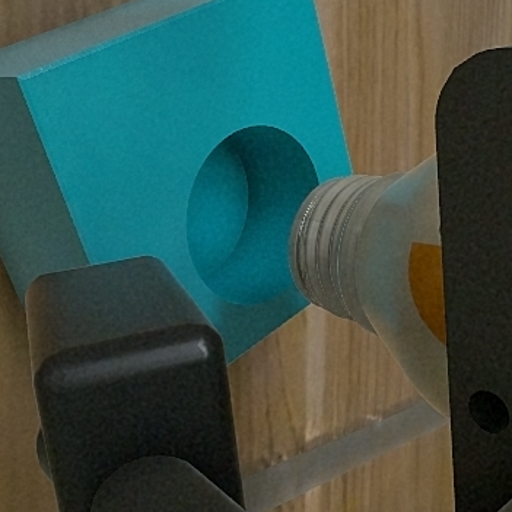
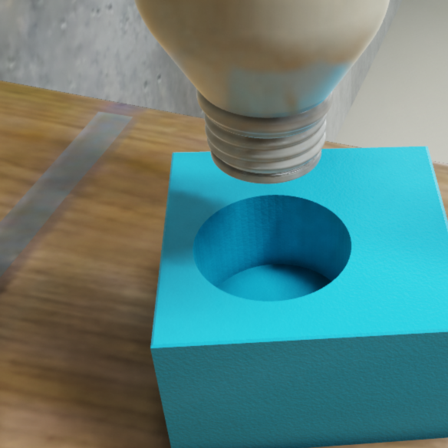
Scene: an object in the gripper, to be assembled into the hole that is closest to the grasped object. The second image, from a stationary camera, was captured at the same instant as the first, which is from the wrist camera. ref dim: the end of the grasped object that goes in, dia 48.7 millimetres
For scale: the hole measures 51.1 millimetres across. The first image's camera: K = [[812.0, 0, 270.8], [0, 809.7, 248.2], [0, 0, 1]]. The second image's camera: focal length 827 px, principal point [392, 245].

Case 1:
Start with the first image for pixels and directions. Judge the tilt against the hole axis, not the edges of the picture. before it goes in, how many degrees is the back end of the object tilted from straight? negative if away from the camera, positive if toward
+2.2°
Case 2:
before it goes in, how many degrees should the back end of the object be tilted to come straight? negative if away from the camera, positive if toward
-2.2°
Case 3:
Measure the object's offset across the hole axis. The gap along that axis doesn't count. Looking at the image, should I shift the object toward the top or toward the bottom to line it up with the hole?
Shift it toward the top of the image.
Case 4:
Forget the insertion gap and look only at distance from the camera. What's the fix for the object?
Move it away from the camera.
